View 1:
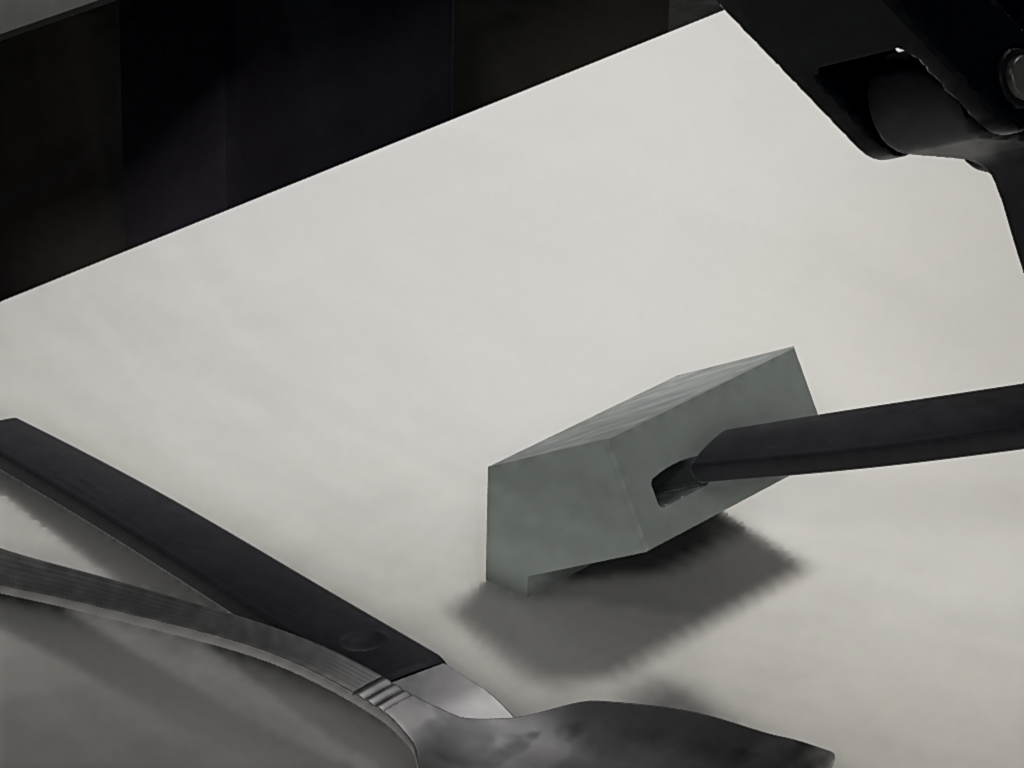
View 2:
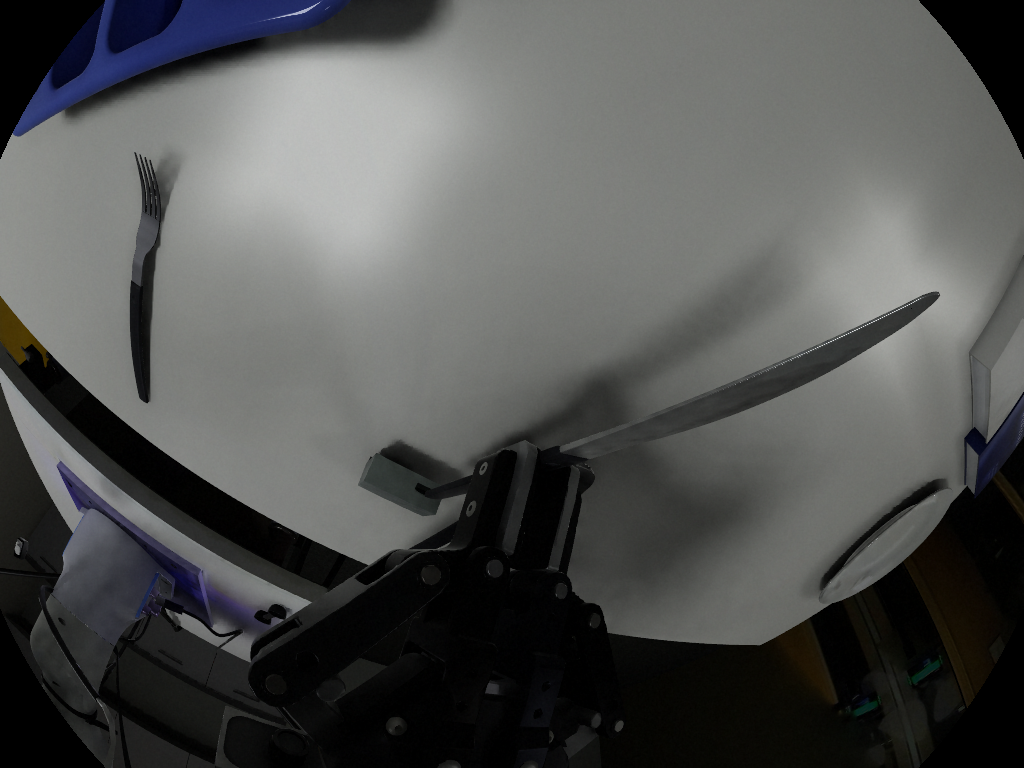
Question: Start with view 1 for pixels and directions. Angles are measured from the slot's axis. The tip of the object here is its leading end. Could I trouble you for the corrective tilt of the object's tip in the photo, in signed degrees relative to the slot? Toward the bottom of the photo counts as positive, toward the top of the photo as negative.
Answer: +4°
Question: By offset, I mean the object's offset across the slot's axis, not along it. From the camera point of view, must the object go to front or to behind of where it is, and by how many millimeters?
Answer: To behind, 3.0 mm
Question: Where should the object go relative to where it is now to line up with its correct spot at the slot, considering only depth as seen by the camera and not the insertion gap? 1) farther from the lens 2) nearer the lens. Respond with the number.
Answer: 1
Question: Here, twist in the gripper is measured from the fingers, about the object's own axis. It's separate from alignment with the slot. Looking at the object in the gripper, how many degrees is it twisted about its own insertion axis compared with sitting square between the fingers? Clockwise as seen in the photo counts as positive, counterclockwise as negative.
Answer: -16°
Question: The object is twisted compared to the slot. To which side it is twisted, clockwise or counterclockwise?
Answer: Counterclockwise
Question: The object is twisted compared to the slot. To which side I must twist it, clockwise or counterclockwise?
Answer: Clockwise
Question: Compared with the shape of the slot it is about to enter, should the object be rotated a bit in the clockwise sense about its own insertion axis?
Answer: Yes
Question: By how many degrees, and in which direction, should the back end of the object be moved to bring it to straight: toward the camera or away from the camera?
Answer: 3°, away from the camera
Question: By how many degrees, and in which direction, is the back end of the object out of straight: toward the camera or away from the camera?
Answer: 3°, toward the camera
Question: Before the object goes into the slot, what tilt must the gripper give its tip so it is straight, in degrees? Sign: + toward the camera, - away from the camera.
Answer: +3°
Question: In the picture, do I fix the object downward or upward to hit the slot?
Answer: Fix it downward in the picture.
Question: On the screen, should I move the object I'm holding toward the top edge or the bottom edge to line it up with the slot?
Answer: bottom
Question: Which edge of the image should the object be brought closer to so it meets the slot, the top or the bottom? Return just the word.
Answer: bottom
